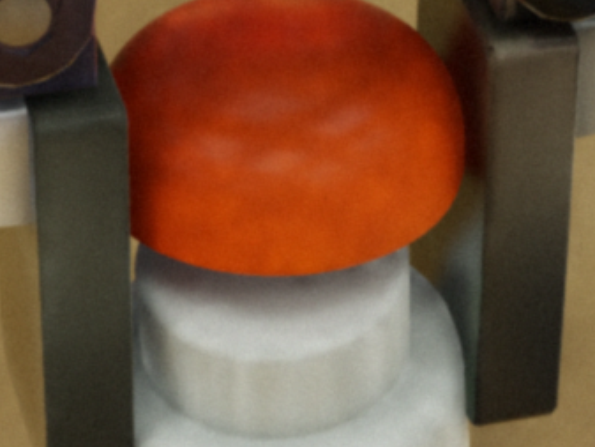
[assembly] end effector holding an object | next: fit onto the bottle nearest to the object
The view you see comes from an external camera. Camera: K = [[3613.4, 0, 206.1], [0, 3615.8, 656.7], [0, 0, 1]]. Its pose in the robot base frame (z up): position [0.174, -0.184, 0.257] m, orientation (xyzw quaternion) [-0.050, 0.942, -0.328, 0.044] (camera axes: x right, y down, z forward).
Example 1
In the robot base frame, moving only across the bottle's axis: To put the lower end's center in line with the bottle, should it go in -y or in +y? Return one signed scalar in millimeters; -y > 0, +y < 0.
-4.9
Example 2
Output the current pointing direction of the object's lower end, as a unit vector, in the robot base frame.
[0.01, 0.17, -0.99]
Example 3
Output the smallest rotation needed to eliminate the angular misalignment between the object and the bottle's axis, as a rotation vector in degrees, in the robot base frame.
[-10, 1, 0]
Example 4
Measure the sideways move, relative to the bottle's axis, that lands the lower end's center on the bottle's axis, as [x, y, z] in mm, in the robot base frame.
[0.1, 4.9, 0.0]
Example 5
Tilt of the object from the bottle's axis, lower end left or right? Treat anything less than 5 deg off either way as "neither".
neither
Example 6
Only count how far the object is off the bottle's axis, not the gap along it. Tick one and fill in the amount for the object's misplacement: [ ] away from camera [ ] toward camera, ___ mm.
Away from camera, 4.8 mm
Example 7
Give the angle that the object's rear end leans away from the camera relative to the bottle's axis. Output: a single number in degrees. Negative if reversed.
9
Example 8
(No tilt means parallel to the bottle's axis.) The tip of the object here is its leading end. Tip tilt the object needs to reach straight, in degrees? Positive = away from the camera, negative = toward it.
+9°
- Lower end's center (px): [276, 170]
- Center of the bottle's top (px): [270, 254]
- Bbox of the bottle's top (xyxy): [135, 159, 406, 354]
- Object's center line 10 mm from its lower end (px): [276, 62]
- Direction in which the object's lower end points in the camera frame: [0.01, 0.74, 0.67]
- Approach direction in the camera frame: [0.05, 0.62, 0.78]
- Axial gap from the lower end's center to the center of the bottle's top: 4.6 mm
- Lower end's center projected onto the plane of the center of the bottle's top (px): [278, 211]
